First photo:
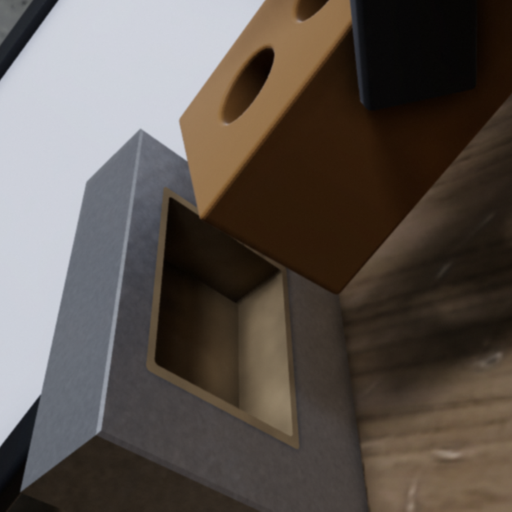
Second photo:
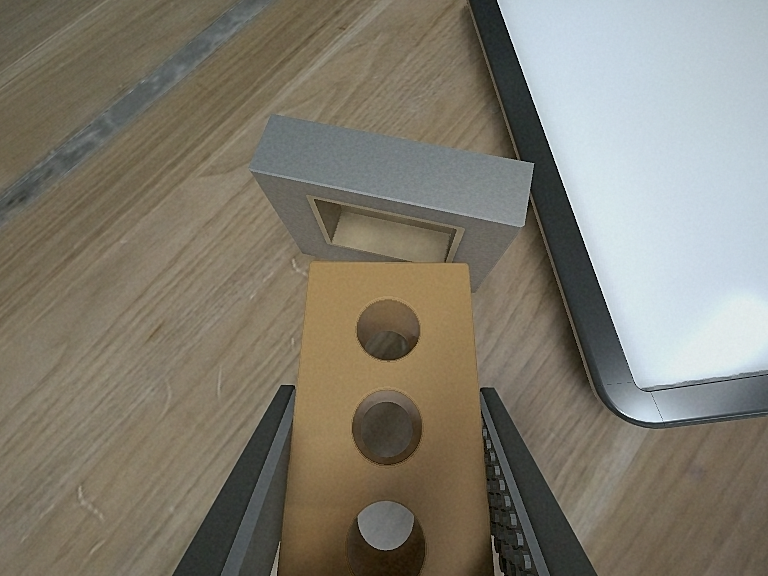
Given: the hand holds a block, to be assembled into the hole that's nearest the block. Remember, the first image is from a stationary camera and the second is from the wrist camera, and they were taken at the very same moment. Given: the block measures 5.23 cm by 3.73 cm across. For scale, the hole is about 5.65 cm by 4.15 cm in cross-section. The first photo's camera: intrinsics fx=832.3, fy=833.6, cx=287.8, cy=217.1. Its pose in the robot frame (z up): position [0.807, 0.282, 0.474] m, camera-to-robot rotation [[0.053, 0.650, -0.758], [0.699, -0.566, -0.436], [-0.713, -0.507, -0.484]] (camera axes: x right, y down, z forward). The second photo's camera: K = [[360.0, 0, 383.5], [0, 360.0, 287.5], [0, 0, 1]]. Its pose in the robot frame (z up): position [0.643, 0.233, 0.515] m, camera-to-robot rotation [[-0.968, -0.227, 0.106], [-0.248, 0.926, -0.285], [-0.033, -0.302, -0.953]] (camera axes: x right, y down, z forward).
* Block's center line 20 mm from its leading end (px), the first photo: (302, 137)
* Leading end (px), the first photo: (251, 203)
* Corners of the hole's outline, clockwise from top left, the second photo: (313, 198), (457, 229), (443, 268), (331, 243)
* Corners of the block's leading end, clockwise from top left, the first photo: (176, 120), (290, 189), (337, 298), (197, 221)
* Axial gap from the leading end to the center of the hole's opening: 24.7 mm
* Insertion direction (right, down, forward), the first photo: [-0.70, 0.57, 0.44]
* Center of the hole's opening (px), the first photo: (227, 310)
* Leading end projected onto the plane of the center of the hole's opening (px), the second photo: (403, 225)

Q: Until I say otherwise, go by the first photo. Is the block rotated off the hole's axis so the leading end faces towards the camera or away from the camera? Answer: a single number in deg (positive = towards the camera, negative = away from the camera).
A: 9

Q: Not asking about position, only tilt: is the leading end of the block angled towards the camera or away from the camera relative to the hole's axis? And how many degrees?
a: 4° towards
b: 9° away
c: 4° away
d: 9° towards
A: d
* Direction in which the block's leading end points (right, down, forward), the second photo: [0.02, -0.92, 0.38]
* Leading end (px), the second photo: (388, 283)

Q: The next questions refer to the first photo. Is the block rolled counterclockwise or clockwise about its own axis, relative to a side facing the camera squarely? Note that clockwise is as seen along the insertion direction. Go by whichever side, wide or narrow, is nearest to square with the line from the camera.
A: Counterclockwise
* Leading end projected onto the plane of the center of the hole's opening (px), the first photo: (184, 260)

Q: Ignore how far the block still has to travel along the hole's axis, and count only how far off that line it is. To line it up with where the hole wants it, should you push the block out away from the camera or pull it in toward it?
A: Push out

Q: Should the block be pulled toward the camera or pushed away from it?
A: pushed
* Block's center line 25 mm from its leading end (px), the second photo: (387, 349)
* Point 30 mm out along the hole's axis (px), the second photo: (367, 301)

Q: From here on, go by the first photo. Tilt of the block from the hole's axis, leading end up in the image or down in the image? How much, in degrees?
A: 12° down

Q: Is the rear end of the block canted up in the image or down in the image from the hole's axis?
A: Up
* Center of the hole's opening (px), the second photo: (385, 237)
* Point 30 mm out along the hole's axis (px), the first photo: (313, 243)

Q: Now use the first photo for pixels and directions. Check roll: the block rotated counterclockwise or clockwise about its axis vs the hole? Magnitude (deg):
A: 1° clockwise
